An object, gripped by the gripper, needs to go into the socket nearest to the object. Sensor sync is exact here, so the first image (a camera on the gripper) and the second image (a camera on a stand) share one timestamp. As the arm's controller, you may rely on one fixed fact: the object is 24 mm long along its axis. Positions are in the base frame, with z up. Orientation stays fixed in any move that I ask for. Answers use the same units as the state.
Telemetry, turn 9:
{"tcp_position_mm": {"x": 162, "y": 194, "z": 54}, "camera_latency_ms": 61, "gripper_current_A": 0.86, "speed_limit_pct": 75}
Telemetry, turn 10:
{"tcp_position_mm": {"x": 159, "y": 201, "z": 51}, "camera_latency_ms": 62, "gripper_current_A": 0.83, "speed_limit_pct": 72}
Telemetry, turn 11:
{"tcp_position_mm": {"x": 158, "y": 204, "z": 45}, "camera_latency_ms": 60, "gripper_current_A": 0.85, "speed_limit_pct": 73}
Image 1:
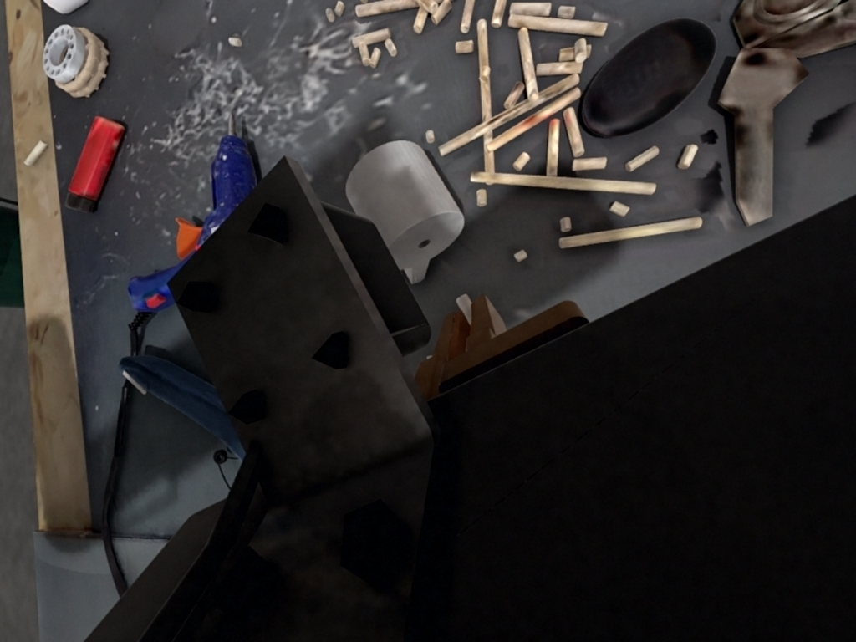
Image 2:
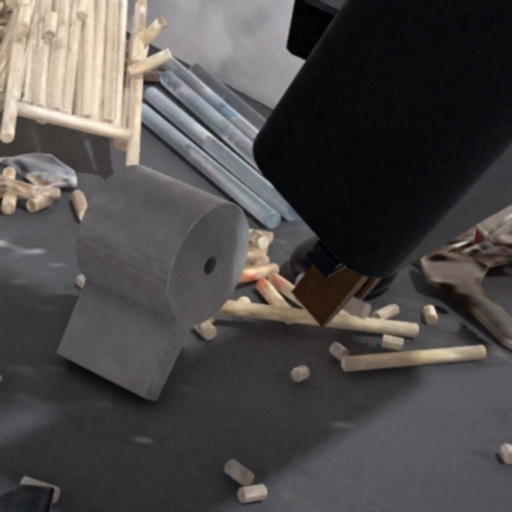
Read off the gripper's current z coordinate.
45

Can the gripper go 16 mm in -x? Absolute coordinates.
{"x": 142, "y": 204, "z": 45}

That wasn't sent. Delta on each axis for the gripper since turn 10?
{"x": -1, "y": 3, "z": -6}
